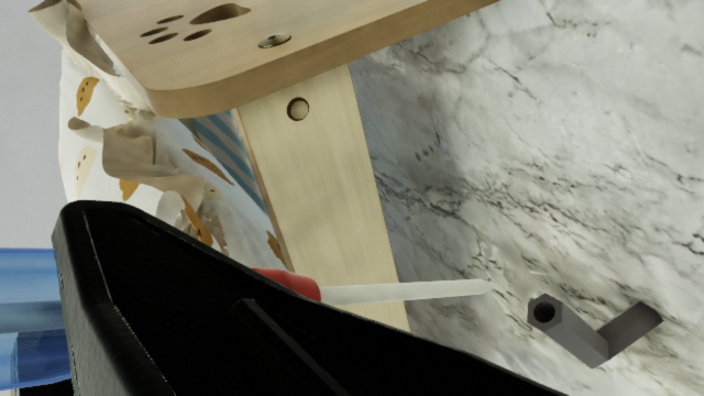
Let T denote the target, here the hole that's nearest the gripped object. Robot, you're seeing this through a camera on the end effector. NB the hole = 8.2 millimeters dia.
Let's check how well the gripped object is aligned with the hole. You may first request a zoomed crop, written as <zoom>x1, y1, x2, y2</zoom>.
<zoom>440, 170, 610, 340</zoom>
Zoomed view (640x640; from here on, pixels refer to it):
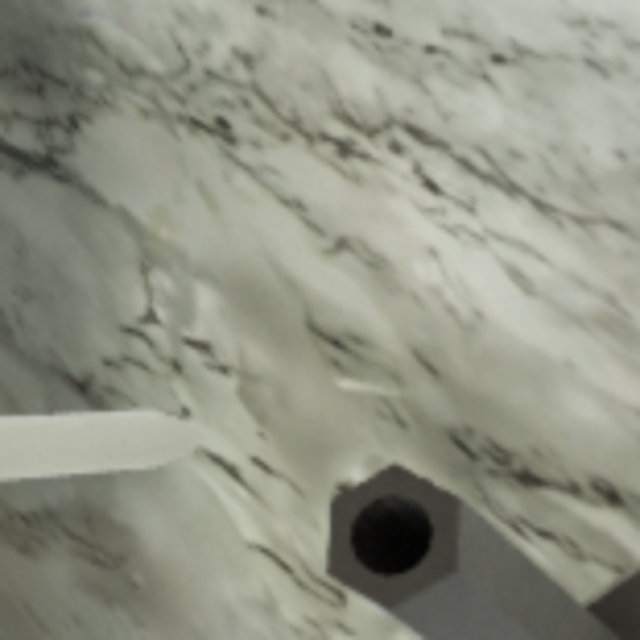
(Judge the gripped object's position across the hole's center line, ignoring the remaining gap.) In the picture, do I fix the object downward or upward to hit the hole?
Fix it upward in the picture.
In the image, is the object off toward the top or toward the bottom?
Bottom
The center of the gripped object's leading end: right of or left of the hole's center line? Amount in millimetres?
Left, 3.4 mm
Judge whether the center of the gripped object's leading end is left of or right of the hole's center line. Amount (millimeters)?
Left, 3.4 mm
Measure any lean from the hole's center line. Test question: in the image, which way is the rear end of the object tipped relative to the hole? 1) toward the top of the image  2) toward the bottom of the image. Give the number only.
2
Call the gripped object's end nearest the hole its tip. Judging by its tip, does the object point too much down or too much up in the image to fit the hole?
up
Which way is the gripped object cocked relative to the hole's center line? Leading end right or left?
Right
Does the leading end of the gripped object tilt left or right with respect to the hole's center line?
Right
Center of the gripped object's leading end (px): (201, 435)
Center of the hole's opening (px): (391, 535)
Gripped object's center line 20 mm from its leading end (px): (73, 443)
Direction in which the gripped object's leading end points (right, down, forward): [0.70, 0.07, 0.72]
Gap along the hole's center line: 34.1 mm
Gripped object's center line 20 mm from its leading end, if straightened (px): (90, 347)
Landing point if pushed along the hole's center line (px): (361, 560)
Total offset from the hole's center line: 3.8 mm
